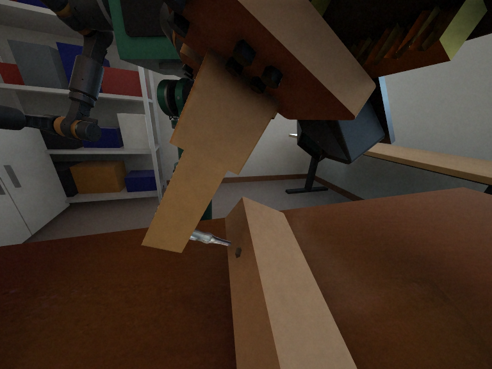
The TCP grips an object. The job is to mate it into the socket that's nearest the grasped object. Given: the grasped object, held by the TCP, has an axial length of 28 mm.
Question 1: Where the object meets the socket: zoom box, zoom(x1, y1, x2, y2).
zoom(170, 190, 270, 290)
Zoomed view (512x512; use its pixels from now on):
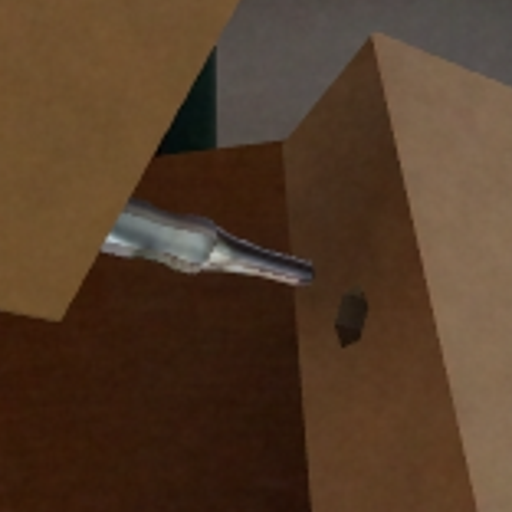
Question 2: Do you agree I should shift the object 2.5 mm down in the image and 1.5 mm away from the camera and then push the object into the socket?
Not yet. Tilt the object's rear end 3.4 degrees towards the camera, pivoting on its leading end. Then make that move, and push it straight in.
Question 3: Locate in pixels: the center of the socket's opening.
[351, 316]
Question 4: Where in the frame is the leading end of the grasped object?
[310, 275]
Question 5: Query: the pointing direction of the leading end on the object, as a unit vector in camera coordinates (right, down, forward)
[0.84, 0.38, 0.39]
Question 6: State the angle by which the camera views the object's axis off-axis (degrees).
65.0 degrees
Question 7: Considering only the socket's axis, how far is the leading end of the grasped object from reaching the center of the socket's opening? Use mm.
6.0 mm
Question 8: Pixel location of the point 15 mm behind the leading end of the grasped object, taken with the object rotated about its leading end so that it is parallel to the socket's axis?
[150, 237]
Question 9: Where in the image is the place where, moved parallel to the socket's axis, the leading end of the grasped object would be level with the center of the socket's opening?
[365, 288]
